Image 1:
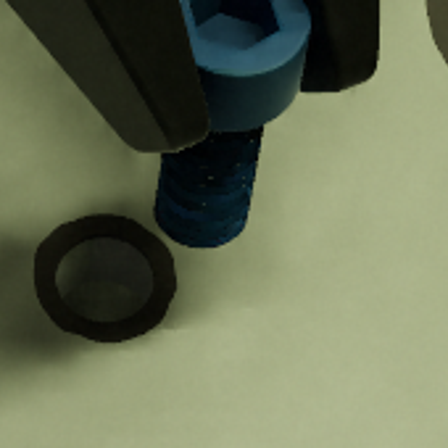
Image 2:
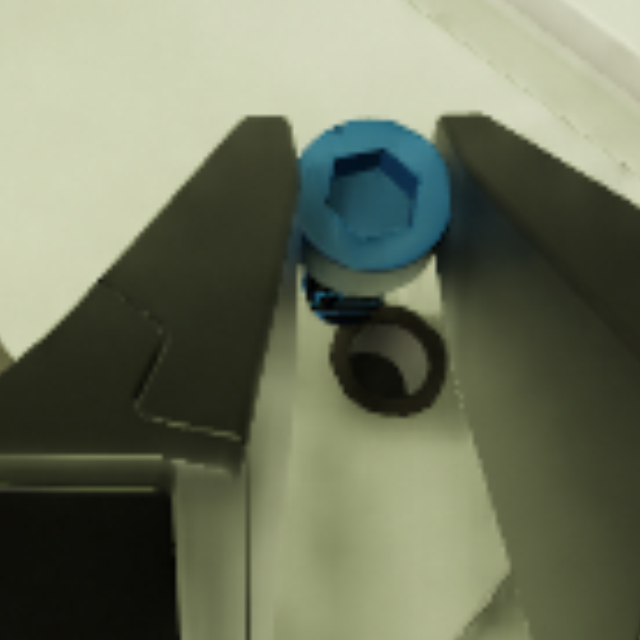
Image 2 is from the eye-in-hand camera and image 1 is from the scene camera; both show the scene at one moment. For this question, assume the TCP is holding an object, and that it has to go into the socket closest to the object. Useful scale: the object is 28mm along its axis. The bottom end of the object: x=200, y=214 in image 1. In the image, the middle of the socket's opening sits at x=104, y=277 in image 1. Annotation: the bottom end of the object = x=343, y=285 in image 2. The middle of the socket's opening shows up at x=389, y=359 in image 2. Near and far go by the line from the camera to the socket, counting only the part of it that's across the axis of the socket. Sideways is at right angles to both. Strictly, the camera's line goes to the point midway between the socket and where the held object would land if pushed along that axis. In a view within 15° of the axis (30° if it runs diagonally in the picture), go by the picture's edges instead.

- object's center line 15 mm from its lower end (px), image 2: x=357, y=241
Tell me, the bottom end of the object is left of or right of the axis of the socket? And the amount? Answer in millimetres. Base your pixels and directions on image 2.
8.0 mm left
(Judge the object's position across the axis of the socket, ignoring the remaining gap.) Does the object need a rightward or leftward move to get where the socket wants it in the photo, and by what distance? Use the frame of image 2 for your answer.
Rightward, 8.0 mm
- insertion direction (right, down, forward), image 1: [-0.04, 0.38, 0.93]
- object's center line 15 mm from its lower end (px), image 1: x=218, y=110
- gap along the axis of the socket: 12.3 mm
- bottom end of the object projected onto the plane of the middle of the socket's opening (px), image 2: x=319, y=329
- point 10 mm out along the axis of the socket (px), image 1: x=108, y=228
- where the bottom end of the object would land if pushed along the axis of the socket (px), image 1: x=194, y=274
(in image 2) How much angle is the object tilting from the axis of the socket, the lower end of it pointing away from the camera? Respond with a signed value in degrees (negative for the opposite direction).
+10
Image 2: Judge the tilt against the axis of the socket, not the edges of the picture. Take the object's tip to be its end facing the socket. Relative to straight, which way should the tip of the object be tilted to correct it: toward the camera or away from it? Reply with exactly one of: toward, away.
toward
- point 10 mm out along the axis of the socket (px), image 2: x=413, y=326
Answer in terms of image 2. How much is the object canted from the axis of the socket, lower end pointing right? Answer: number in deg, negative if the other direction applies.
+2
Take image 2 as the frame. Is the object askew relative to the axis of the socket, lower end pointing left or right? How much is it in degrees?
2 degrees right
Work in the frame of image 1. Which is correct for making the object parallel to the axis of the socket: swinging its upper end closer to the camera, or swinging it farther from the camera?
closer
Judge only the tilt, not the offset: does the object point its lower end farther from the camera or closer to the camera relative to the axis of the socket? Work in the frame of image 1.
closer
